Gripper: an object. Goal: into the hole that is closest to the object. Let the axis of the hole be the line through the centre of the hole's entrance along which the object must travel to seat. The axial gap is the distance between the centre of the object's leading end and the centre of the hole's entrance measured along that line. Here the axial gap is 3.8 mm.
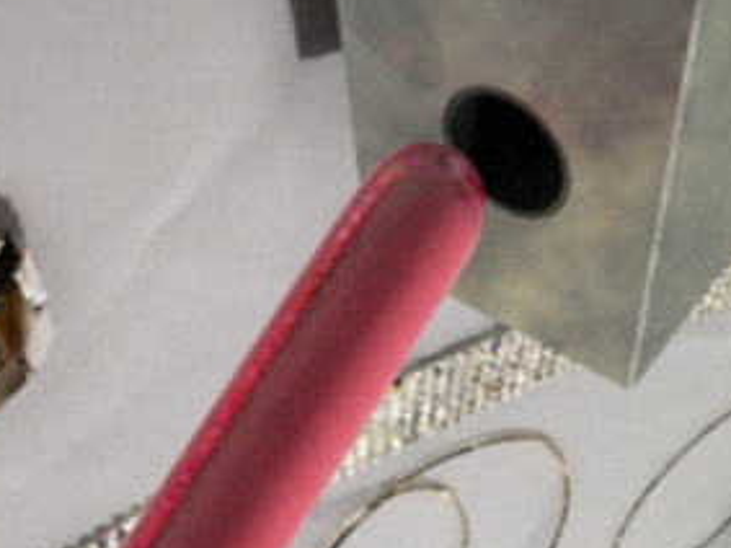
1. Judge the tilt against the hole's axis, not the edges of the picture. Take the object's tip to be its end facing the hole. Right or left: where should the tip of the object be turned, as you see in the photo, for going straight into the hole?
right
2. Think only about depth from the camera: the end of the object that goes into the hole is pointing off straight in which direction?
Toward the camera
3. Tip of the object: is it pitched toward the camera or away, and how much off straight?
Toward, 8°
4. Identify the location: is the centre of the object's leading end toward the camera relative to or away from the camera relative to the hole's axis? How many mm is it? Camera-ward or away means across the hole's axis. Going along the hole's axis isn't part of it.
0.0 mm
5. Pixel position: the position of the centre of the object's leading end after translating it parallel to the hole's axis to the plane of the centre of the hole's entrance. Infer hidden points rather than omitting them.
(479, 131)
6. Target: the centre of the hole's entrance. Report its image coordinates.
(504, 155)
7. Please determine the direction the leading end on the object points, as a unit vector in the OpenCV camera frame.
[0.54, -0.82, 0.19]
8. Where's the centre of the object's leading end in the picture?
(455, 157)
